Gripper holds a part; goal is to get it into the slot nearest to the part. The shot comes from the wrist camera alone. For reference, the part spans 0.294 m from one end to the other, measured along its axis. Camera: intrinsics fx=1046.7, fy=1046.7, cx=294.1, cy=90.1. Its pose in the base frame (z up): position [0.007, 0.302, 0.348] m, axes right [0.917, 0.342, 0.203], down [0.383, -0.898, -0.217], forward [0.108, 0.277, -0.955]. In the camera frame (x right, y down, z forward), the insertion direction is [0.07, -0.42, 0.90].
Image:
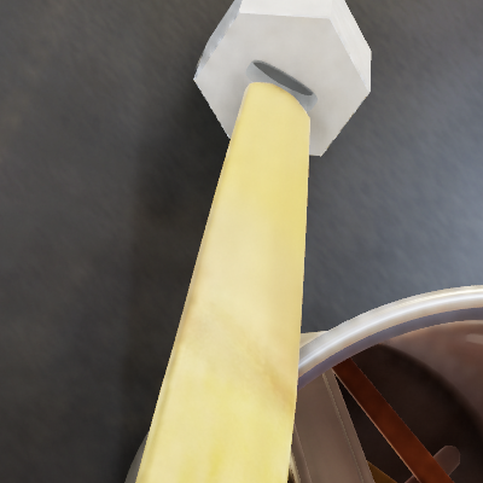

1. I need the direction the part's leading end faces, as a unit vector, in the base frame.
[0.02, 0.61, -0.79]

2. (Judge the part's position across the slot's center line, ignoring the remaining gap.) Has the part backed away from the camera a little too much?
Yes

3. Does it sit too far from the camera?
Yes.

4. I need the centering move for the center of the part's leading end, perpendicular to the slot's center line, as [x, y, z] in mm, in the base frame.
[-0.3, 1.3, 1.2]

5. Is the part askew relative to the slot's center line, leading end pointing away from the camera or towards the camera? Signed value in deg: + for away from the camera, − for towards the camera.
3

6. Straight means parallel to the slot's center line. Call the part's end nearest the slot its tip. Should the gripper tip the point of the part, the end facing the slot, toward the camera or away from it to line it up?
Toward the camera

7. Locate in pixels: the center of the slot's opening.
(281, 86)

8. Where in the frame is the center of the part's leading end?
(278, 98)

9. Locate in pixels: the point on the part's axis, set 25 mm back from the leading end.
(271, 135)

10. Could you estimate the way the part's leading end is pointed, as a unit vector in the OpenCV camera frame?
[0.06, -0.37, 0.93]

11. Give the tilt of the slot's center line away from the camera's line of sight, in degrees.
25

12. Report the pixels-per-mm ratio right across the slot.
3.6

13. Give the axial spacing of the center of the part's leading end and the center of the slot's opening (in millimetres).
4.2

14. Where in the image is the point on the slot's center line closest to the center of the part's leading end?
(280, 92)

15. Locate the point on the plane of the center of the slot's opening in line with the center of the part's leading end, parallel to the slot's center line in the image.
(280, 91)
